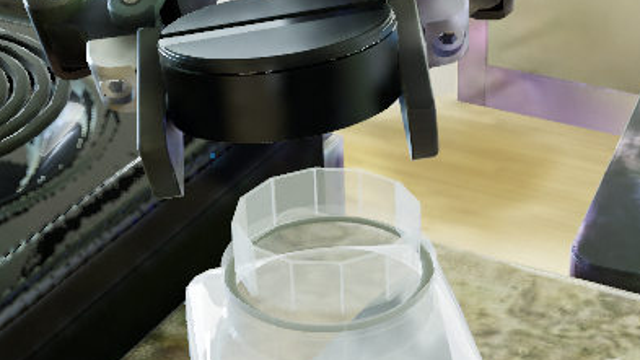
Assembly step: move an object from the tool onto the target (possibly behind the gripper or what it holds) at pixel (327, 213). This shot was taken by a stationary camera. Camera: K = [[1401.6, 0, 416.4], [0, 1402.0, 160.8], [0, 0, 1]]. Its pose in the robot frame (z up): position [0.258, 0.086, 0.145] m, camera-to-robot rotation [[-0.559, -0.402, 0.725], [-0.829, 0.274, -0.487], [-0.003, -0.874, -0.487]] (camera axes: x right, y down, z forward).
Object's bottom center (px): [287, 100]
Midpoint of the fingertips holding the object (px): [295, 170]
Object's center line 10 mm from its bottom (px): [281, 59]
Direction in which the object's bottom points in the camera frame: [0.11, 0.92, 0.38]
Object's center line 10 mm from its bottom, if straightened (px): [285, 61]
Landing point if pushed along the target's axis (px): [295, 240]
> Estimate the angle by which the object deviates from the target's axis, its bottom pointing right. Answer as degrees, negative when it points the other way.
5
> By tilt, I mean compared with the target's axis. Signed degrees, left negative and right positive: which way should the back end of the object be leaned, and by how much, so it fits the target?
+5°
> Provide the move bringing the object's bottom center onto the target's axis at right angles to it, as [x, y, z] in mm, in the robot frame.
[6.6, -13.2, 0.0]
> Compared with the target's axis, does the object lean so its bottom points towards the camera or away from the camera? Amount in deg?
7° towards
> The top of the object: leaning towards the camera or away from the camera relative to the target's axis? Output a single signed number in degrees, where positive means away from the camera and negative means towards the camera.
7
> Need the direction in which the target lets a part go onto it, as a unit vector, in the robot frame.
[0.00, 0.00, -1.00]
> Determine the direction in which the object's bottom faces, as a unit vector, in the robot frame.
[-0.16, -0.02, -0.99]
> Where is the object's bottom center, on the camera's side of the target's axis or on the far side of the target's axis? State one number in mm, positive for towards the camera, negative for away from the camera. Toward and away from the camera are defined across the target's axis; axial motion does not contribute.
12
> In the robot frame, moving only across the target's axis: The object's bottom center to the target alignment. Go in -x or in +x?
+x
